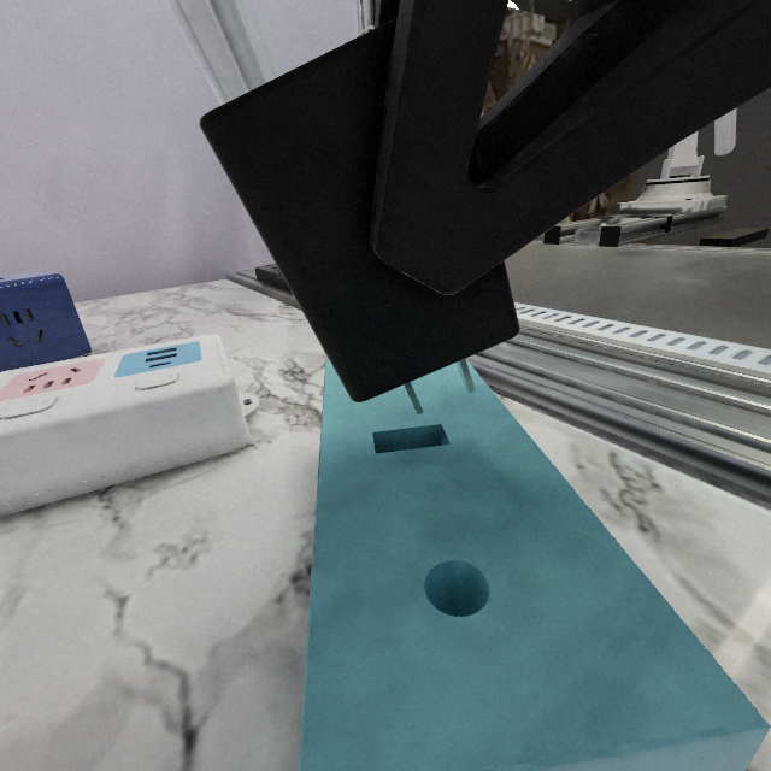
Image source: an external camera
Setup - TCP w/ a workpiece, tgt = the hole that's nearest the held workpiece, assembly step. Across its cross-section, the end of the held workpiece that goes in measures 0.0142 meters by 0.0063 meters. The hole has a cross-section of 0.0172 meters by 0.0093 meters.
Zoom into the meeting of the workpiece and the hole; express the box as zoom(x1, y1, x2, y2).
zoom(290, 210, 620, 540)
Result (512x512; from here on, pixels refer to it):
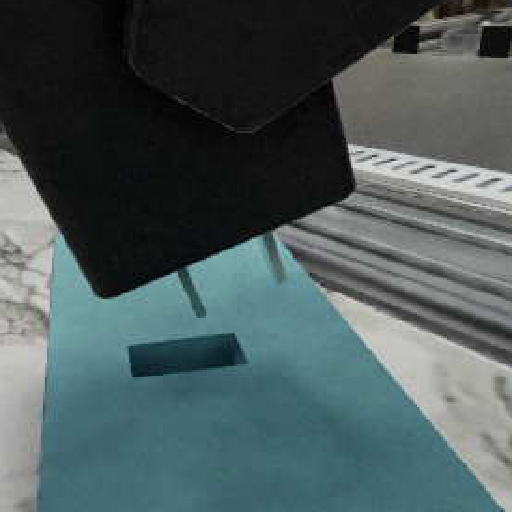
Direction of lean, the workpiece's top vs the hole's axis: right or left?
Left
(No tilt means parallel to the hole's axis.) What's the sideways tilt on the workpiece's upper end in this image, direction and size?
Left, 17°
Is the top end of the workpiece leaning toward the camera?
Yes
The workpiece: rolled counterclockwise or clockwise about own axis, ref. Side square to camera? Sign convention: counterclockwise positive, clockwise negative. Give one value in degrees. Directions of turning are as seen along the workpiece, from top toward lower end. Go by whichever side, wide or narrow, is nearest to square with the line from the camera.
3
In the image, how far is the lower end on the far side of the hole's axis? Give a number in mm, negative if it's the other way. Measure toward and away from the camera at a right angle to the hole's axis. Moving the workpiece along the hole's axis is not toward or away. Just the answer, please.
3.1
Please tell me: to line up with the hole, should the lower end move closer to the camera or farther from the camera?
Closer
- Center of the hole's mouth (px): (185, 354)
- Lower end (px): (239, 294)
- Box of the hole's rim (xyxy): [127, 332, 248, 378]
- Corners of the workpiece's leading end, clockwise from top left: (192, 303), (277, 267), (289, 285), (199, 323)
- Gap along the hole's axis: 8.3 mm
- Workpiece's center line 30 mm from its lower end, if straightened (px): (236, 88)
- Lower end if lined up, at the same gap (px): (182, 306)
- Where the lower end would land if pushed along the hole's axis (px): (240, 342)
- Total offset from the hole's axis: 9.0 mm
